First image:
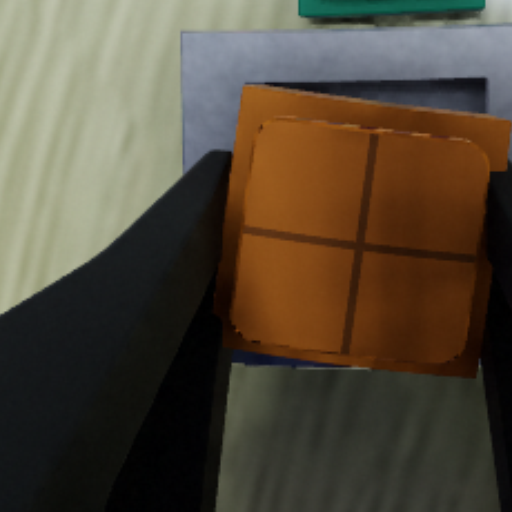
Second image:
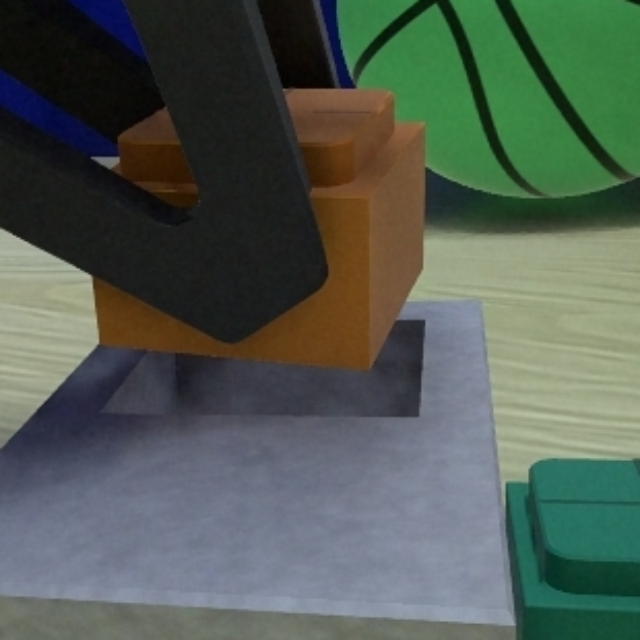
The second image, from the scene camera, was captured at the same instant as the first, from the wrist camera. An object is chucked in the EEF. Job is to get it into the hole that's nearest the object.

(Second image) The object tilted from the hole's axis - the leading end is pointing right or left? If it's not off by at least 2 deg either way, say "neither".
neither
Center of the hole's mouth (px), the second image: (276, 362)
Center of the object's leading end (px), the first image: (359, 214)
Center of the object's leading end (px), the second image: (269, 304)
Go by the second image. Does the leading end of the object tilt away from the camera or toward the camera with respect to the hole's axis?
Away
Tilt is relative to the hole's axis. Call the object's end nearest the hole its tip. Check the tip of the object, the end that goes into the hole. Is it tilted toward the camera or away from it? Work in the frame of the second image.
Away from it
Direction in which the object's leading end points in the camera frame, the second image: [0.08, 0.91, 0.41]
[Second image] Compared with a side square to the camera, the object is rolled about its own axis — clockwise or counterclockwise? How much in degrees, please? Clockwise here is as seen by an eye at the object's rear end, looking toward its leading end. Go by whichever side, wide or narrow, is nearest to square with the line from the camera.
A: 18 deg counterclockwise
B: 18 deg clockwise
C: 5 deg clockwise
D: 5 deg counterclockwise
B
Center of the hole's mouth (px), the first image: (367, 202)
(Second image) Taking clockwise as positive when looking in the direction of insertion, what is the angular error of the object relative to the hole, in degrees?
9°
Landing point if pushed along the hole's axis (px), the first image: (365, 205)
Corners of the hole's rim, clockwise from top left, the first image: (243, 81), (488, 76), (494, 316), (251, 316)
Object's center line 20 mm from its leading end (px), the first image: (359, 240)
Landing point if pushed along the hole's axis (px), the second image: (272, 361)
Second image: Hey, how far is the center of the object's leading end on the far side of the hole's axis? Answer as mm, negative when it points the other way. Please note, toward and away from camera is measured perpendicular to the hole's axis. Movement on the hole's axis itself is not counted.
0
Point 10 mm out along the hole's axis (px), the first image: (360, 214)
